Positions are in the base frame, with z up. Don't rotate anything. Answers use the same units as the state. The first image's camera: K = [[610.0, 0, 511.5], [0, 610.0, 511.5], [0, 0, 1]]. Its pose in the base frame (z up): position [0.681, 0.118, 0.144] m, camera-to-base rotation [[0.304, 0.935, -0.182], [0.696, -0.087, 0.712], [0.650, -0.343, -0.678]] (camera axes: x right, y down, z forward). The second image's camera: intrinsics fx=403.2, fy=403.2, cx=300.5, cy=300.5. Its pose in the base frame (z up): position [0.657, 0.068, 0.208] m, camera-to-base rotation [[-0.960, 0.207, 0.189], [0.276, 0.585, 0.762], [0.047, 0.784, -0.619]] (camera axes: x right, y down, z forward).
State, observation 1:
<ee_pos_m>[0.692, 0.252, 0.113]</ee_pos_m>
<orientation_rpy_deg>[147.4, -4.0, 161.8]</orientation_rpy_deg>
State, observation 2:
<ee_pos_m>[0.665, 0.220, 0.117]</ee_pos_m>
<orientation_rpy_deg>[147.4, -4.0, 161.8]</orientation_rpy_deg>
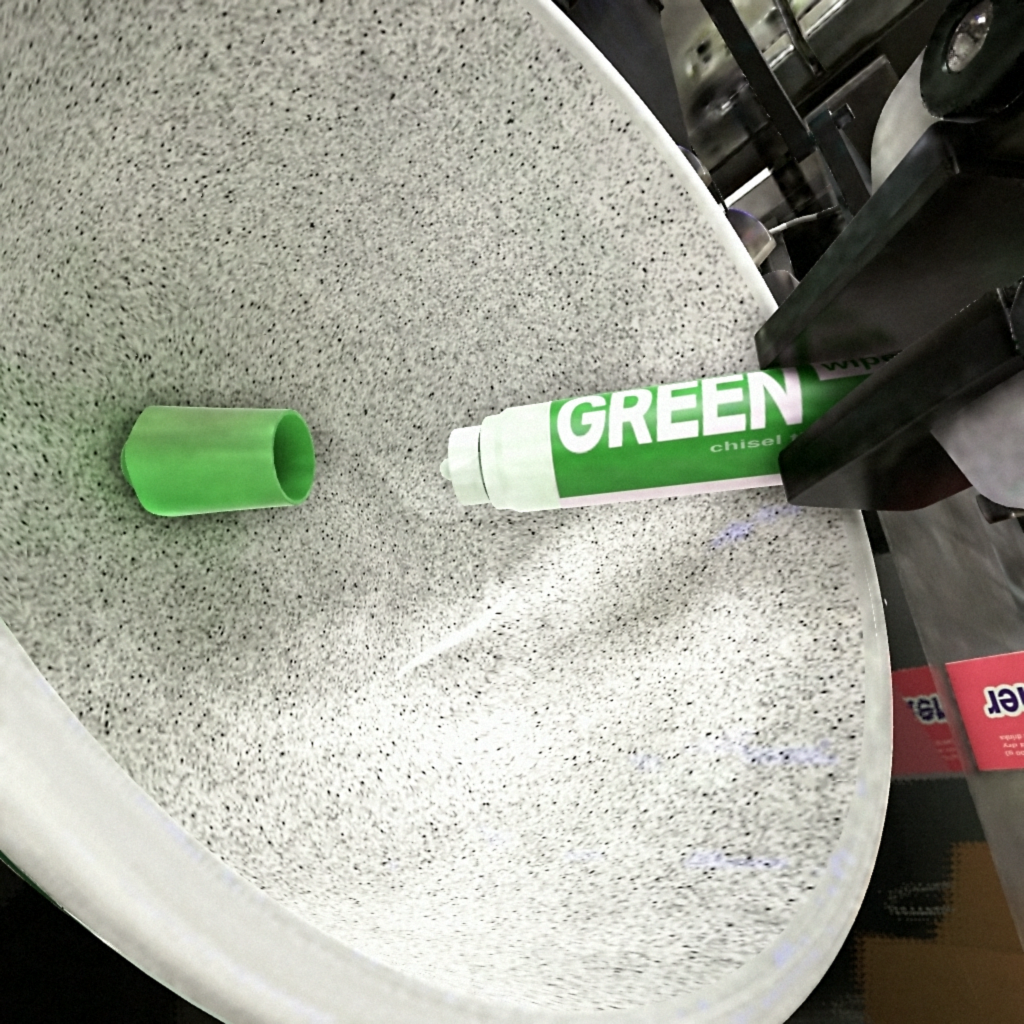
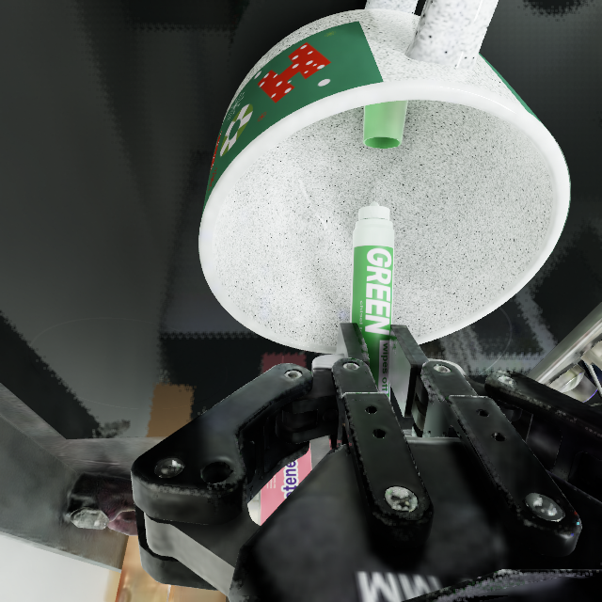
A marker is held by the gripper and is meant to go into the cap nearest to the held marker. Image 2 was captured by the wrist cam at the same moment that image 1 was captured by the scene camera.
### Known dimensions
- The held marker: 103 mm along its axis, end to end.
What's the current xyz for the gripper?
[0.665, 0.220, 0.117]
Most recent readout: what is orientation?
[147.4, -4.0, 161.8]
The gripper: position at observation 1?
[0.692, 0.252, 0.113]
